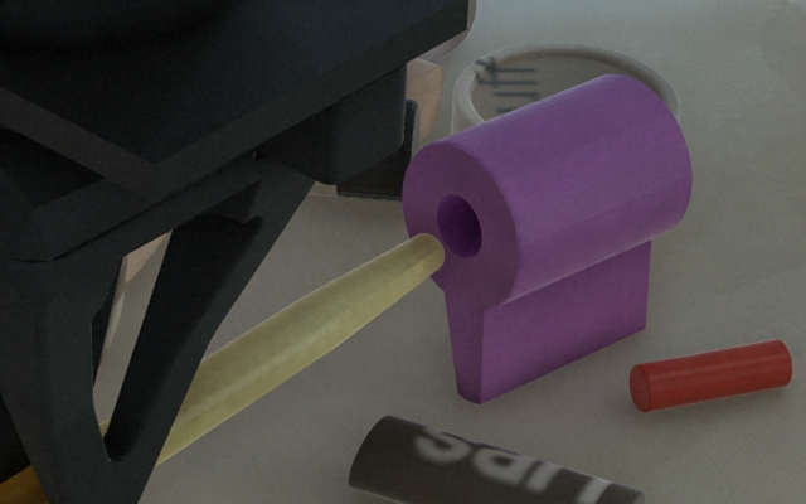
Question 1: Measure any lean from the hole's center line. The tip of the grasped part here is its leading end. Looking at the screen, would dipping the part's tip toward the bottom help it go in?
Yes
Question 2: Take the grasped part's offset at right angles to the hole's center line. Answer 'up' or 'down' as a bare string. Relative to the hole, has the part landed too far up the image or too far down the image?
down
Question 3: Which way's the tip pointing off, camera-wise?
Away from the camera.
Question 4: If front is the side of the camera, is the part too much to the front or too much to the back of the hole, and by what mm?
Too much to the back, 2.6 mm.
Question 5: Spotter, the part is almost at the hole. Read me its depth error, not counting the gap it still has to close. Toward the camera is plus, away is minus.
-2.6 mm
